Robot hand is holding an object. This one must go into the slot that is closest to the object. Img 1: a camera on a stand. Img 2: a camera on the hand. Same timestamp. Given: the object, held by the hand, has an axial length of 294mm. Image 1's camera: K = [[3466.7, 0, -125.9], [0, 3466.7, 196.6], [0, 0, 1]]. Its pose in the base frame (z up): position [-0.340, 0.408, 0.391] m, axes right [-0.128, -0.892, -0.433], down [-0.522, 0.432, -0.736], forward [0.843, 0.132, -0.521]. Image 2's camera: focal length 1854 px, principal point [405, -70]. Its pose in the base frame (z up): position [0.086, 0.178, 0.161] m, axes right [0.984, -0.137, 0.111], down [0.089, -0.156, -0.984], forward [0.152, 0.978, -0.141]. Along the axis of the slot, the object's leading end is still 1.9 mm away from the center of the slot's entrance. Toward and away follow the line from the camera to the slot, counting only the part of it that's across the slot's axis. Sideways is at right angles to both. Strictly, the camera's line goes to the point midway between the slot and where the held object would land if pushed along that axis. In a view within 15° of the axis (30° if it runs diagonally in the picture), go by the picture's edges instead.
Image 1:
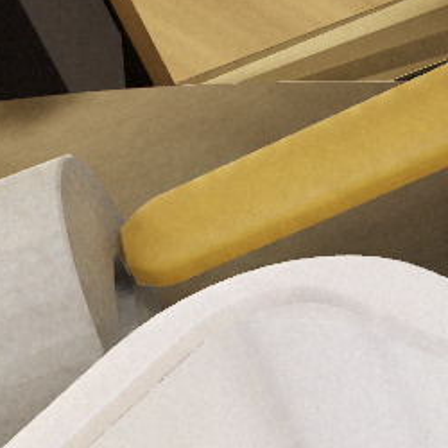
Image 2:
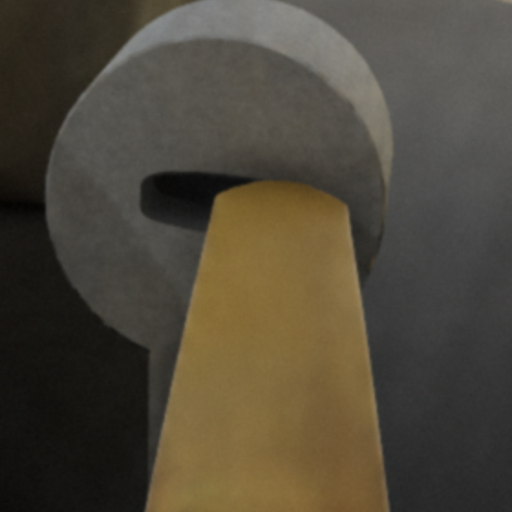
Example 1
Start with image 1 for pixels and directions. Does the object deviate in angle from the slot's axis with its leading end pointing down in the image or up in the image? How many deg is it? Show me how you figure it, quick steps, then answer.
Leading end at [129, 256]
30 mm back along its center line: [304, 184]
If it were straight, that would be at [306, 191]
The difference has a component of 7.5 px up in the image
At about 6.39 px/mm, that's 7.5 / 6.39 = 1.2 mm
Its tail end leans asin(1.2 / 30) = 2° that way, so its leading end points down in the image
Answer: 2 degrees down

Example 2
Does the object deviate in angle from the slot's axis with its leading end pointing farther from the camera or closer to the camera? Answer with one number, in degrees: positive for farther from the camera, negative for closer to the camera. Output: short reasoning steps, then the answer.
Leading end at [129, 256]
30 mm back along its center line: [304, 184]
If it were straight, that would be at [306, 191]
The difference has a component of 1.8 px farther from the camera
At about 0.98 px/mm, that's 1.8 / 0.98 = 1.8 mm
Its tail end leans asin(1.8 / 30) = 3° that way, so its leading end points closer to the camera
Answer: -3

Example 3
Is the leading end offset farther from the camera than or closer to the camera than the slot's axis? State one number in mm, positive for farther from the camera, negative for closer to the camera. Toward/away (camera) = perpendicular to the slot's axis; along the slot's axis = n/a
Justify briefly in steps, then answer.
Image 1: leading end at [129, 256], slot at [126, 309]
Image 2: leading end at [280, 200], slot at [214, 203]
Let g be the gap along the axis, d the offset away from image 1's camera, and s the offset downward in image 1
s ≈ -7.7 mm
In image 1 it looks 3.3 mm out along the axis: 0.98 g + 0.21 d = 3.3
In image 2 it looks 8.9 mm across the axis (right is positive): 0.95 d - 0.31 s = 8.9
Solving: g = 1.9 mm, d = 6.9 mm
Answer: 6.9
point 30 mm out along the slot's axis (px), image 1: [305, 244]
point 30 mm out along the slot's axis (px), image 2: [186, 266]
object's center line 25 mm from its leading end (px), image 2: [277, 253]
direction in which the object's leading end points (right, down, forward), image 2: [-0.05, -0.15, 0.99]
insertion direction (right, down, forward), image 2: [0.02, -0.14, 0.99]
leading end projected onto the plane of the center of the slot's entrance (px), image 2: [282, 196]
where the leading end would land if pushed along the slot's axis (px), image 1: [118, 260]

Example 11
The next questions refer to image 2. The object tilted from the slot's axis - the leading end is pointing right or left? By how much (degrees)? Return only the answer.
4 degrees left

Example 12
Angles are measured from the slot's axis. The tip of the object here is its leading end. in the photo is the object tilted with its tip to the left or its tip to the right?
left
